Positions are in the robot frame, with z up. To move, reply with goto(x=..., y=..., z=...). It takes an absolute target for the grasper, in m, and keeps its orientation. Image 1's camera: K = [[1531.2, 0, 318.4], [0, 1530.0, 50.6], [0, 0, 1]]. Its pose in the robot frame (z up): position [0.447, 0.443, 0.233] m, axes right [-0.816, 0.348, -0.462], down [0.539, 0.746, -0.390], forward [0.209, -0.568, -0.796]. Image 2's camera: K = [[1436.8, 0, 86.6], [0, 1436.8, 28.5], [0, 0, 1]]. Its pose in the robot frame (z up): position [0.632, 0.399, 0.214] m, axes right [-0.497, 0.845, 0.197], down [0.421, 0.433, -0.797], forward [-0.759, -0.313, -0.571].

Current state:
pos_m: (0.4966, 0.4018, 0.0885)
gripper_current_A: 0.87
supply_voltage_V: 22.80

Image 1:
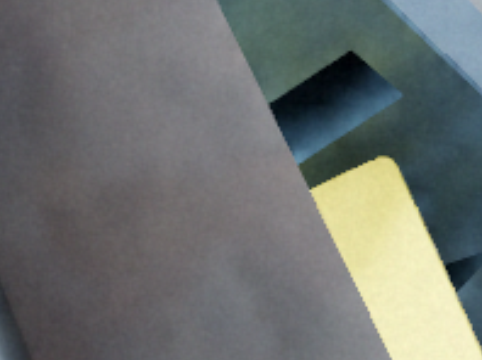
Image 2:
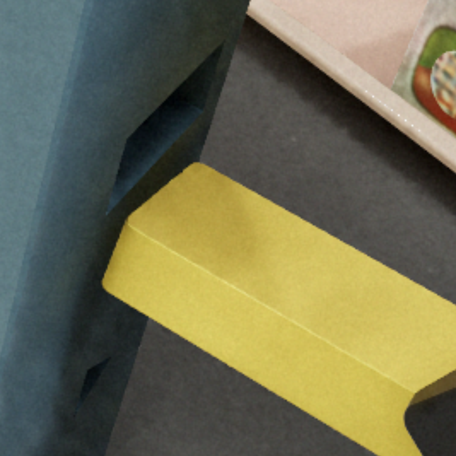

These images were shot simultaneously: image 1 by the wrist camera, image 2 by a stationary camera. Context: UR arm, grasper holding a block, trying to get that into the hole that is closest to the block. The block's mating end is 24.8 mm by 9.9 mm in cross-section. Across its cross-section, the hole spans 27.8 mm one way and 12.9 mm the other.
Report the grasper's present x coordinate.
0.4966
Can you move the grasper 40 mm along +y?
goto(x=0.4966, y=0.4418, z=0.0885)
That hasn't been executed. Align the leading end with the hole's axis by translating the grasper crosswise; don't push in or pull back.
goto(x=0.4923, y=0.4018, z=0.1007)
